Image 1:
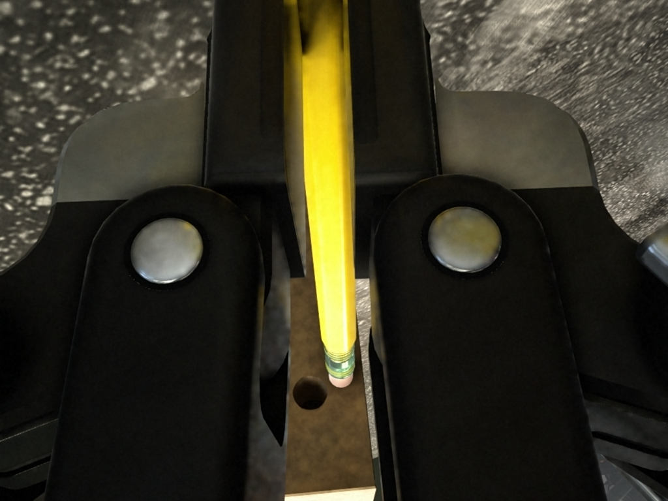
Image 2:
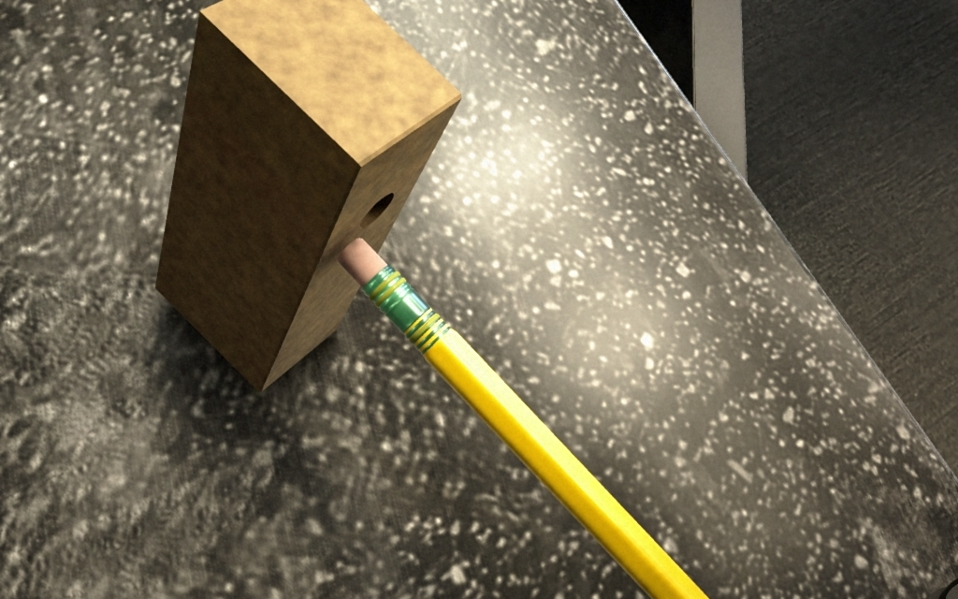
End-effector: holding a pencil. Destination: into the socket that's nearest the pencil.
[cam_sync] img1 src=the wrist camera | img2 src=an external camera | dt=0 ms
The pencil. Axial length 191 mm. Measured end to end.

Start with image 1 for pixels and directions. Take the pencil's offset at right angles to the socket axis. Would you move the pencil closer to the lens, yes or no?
Yes
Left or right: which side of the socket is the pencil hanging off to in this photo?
right
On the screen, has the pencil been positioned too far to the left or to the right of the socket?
It has been positioned too far to the right.
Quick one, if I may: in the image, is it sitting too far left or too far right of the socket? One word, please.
right
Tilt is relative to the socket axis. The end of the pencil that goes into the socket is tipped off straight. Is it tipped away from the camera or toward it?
toward
